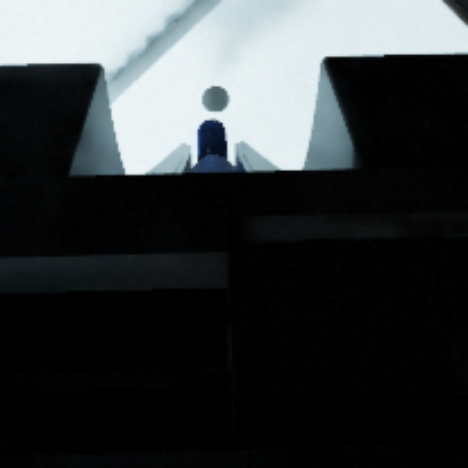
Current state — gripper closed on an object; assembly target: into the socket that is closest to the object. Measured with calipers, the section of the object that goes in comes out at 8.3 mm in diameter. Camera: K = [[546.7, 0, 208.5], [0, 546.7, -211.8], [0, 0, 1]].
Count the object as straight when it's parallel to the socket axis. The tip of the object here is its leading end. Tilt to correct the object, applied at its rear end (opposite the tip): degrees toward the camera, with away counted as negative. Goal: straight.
-9°
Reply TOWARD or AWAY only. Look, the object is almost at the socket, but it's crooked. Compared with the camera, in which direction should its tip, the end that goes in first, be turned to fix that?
TOWARD
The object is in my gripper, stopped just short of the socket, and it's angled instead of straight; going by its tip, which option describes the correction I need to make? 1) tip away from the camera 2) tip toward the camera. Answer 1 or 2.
2
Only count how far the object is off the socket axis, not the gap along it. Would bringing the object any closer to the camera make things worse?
Yes
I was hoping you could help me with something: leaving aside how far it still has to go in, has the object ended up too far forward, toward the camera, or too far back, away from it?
forward
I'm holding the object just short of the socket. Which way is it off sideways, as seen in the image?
Left.
